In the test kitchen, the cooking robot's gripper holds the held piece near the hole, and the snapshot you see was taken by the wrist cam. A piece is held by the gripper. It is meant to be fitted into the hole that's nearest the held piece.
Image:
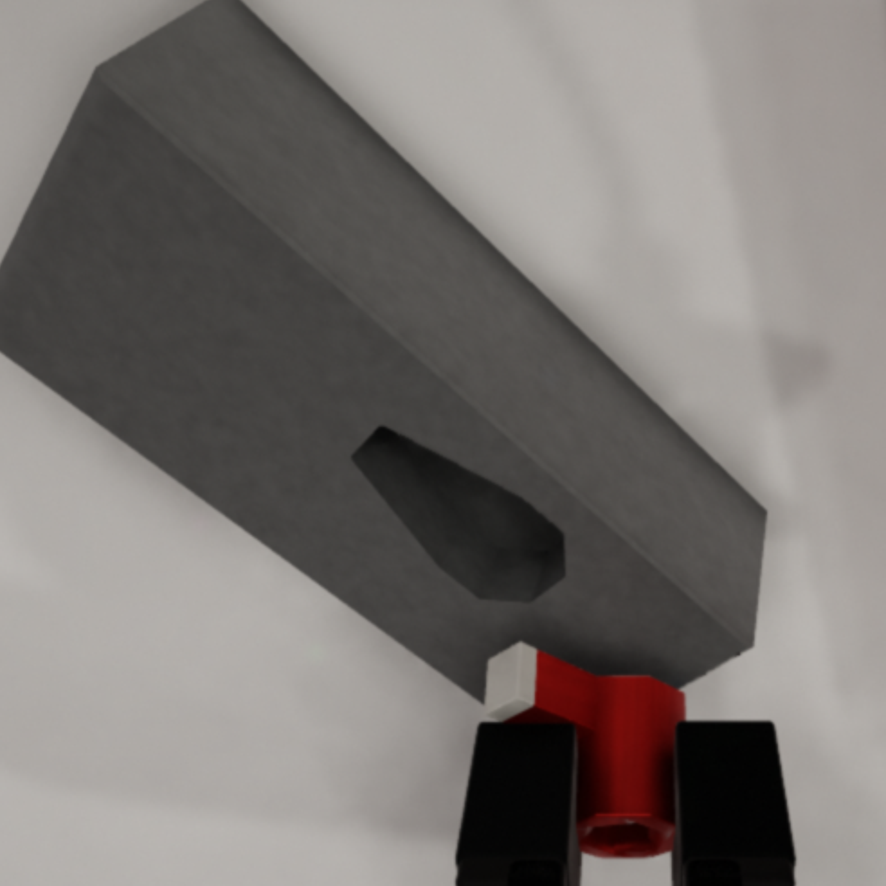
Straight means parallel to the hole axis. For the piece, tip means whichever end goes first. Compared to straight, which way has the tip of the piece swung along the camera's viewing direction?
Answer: Toward the camera

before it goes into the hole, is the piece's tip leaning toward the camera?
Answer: yes

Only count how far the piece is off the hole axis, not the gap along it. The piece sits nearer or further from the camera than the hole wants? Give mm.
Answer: Further, 7.1 mm.

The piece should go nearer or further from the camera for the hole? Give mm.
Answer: Nearer, 7.1 mm.

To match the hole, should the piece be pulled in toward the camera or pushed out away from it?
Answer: Pulled in

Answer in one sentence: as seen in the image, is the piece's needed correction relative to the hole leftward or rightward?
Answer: Its needed correction is leftward.

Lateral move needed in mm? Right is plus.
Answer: -17.0 mm

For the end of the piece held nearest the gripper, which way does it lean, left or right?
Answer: right

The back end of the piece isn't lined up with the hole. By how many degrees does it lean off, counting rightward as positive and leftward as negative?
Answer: +13°

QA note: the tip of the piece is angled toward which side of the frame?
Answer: Left
